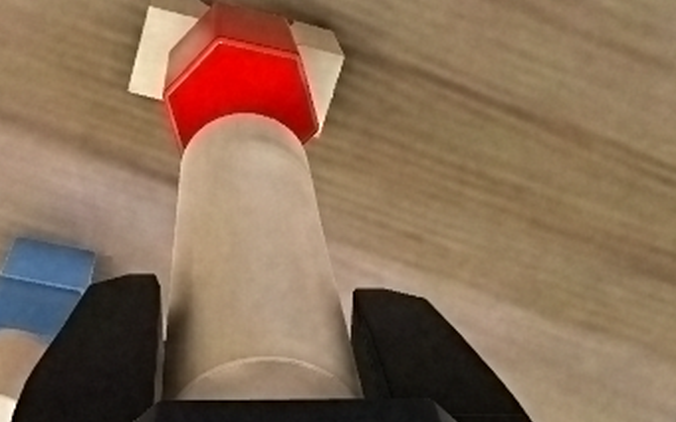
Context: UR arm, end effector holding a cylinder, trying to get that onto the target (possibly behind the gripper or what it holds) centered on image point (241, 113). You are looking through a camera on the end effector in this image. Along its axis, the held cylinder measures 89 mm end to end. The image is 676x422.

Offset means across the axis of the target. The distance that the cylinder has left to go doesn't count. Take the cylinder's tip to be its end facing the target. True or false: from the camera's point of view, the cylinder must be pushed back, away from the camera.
False
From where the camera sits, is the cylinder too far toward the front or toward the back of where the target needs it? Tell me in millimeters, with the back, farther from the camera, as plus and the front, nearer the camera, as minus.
+4.4 mm
